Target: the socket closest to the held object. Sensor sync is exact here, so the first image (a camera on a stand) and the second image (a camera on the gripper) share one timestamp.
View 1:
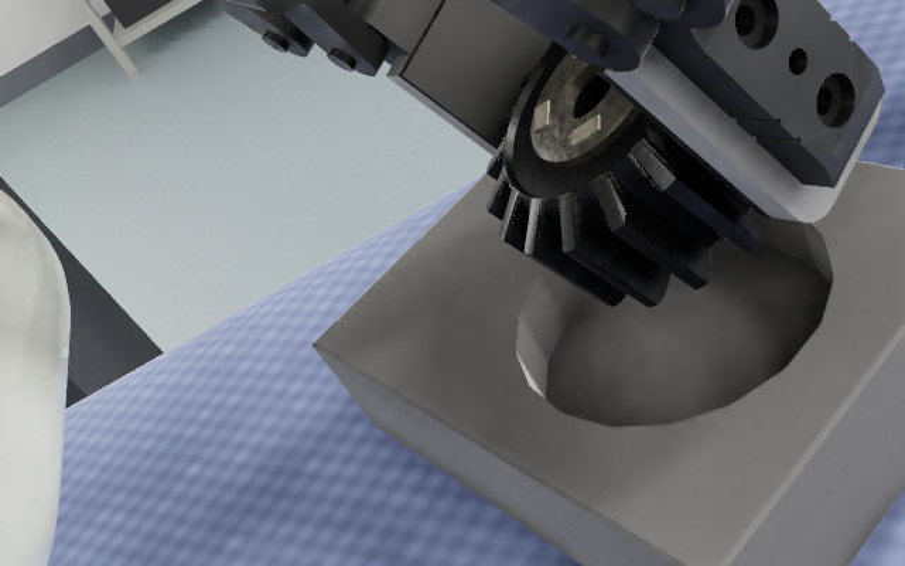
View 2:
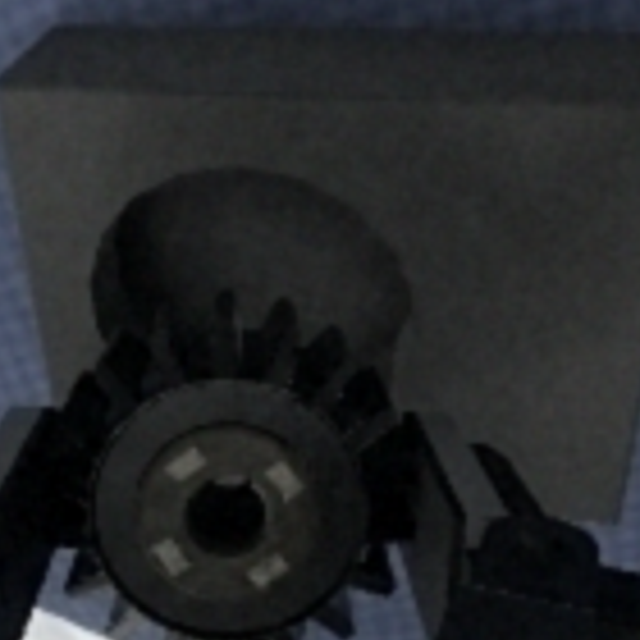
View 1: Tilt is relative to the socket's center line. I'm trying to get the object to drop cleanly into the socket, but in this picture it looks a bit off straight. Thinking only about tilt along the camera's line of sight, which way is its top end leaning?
Toward the camera
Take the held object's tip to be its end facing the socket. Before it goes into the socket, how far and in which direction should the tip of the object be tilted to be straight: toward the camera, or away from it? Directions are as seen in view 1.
4° toward the camera
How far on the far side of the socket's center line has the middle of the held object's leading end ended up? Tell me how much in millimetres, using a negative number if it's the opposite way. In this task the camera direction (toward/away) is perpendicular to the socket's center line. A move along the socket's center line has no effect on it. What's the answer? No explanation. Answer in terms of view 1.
8.4
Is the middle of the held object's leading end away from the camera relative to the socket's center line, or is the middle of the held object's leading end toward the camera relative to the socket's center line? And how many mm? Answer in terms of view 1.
8.4 mm away
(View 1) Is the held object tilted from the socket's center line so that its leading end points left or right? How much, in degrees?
24° right
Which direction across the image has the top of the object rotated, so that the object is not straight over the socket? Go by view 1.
Left
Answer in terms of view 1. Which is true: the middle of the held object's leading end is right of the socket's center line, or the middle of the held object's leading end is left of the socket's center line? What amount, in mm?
11.0 mm right
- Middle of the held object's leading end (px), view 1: [683, 162]
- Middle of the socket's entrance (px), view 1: [664, 296]
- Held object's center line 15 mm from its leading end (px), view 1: [621, 112]
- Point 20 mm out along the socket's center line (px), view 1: [624, 208]
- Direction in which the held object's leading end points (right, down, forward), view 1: [0.75, 0.44, 0.50]
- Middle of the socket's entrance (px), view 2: [247, 315]
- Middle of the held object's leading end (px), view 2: [229, 453]
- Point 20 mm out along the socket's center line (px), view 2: [222, 392]
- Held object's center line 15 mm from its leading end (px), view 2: [228, 493]
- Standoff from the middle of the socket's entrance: 17.7 mm
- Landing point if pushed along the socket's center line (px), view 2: [250, 382]
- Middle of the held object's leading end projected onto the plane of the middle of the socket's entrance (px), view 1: [713, 241]
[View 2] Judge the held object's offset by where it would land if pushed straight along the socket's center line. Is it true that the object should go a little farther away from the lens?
No
